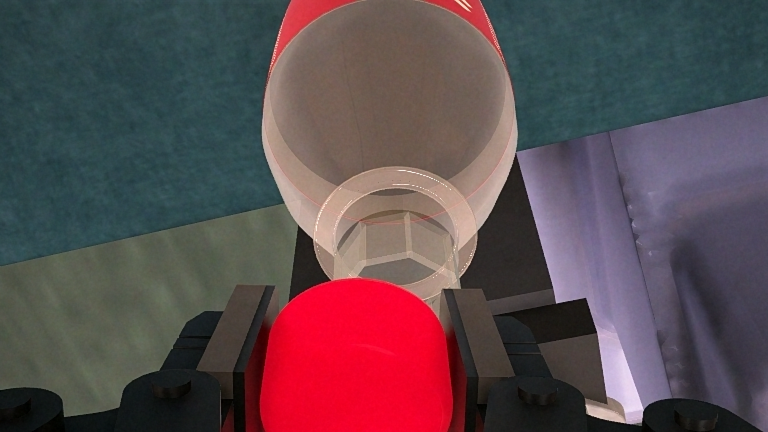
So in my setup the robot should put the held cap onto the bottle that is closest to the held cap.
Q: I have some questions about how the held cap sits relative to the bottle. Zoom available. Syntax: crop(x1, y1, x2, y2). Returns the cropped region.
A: crop(200, 32, 600, 432)
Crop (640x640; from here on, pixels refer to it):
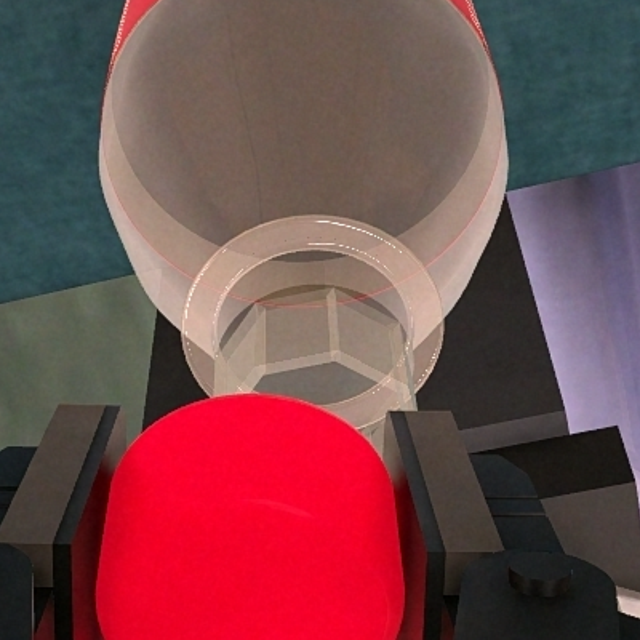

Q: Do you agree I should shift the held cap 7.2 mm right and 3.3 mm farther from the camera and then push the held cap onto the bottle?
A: Yes. It's already straight, so go ahead.
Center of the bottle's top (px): (318, 436)
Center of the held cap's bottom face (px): (251, 499)
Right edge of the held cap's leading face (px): (392, 498)
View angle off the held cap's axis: 41°
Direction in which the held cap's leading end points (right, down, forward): [-0.01, -0.55, 0.84]
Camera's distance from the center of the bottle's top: 16.7 cm
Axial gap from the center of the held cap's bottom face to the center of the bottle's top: 14.6 mm
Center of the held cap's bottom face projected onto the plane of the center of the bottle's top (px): (253, 414)
